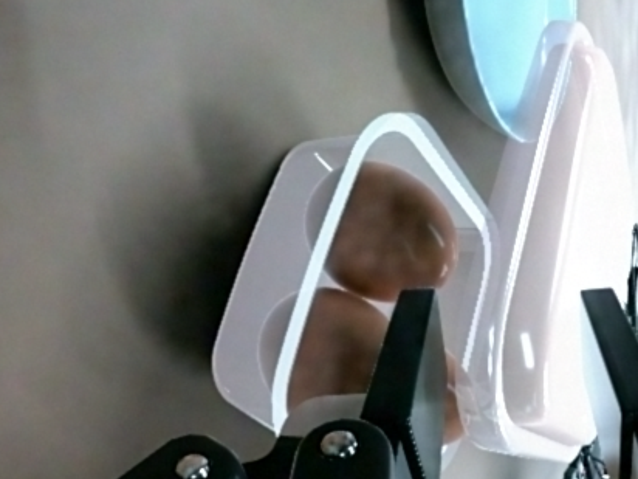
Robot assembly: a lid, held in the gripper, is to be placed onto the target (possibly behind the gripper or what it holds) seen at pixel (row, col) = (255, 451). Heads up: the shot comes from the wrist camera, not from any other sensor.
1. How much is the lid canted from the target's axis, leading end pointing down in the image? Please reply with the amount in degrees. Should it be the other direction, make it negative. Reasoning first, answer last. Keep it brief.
Leading end at (560, 265)
10 mm back along its center line: (597, 269)
If it were straight, that would be at (597, 269)
The difference has a component of 0.6 px up in the image
At about 3.85 px/mm, that's 0.6 / 3.85 = 0.2 mm
Its back end leans asin(0.2 / 10) = 1° that way, so its leading end points down in the image
So: 1

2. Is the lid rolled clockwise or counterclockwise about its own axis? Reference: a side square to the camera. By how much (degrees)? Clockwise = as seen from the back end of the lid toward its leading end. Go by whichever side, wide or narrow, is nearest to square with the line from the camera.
23° clockwise

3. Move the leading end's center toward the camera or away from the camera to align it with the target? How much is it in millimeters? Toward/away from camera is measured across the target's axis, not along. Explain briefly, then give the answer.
Leading end at (560, 265), target at (451, 255)
Gap along the axis ≈ 30.7 mm
Pushed straight on, it lands at (456, 253)
Its miss has a component of 4.2 px away from the camera
Scale that way ≈ 1.57 px/mm
Offset = 4.2 / 1.57 = 2.7 mm
So: 2.7 mm toward

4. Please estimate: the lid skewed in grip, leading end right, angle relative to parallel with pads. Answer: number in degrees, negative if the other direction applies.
-68

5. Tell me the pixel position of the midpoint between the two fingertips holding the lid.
(510, 337)
